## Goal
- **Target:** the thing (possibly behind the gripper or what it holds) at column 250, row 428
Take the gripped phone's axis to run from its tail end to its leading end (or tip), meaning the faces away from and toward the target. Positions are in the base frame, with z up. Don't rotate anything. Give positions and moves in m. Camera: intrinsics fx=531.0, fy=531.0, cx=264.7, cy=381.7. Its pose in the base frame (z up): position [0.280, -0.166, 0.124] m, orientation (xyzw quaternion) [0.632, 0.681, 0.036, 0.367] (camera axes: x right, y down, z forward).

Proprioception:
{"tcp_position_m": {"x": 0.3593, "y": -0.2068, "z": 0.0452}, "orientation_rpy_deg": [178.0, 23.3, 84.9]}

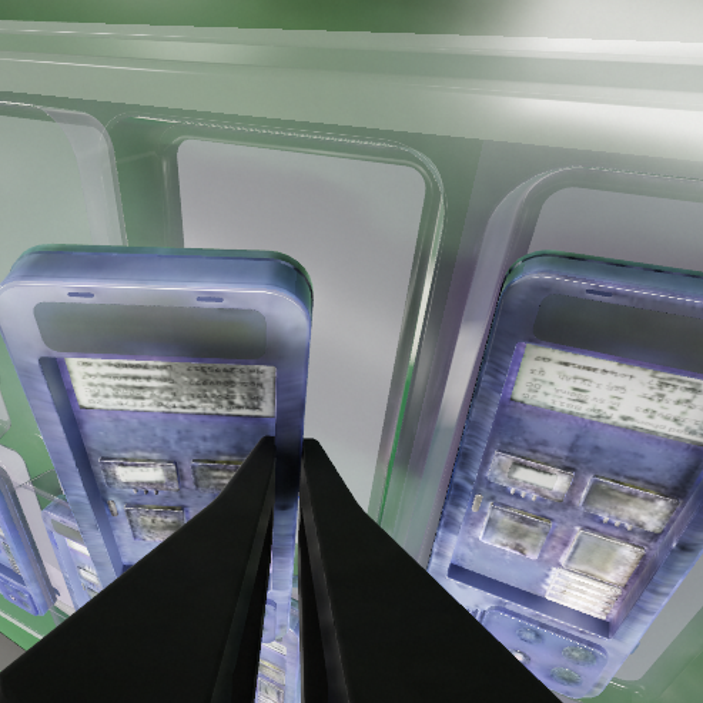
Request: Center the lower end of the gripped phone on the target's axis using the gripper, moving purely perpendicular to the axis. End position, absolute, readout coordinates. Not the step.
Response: {"x": 0.3603, "y": -0.2059, "z": 0.0452}

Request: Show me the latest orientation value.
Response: [178.0, 23.3, 84.9]

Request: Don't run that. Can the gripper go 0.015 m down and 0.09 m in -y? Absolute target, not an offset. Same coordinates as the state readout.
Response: {"x": 0.3593, "y": -0.2968, "z": 0.0302}
